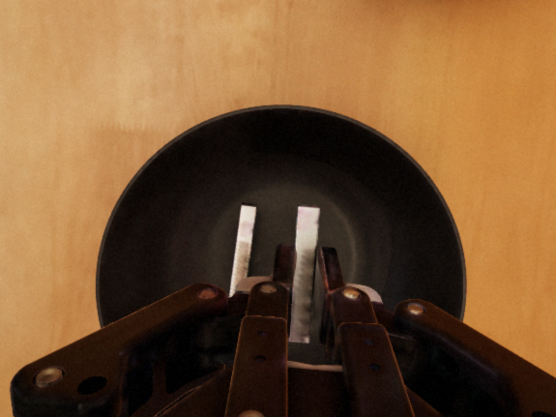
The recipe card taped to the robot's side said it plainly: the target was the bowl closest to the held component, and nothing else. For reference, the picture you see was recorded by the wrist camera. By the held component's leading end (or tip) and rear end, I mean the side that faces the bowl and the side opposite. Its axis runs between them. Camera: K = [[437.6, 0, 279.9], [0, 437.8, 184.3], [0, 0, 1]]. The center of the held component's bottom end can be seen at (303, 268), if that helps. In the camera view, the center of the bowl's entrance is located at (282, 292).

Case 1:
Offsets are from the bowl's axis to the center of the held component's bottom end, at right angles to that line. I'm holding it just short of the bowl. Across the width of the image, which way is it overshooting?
To the right.
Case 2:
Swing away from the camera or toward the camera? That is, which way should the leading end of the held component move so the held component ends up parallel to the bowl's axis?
Toward
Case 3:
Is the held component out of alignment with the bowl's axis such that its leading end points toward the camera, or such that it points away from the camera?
Away
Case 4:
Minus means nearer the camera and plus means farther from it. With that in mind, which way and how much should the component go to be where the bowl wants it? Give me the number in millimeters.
+11.2 mm
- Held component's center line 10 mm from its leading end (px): (304, 273)
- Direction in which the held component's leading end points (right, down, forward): [0.01, -0.02, 1.00]
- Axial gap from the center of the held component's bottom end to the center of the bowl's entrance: 5.8 mm
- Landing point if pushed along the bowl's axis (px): (302, 265)
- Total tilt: 4.3°
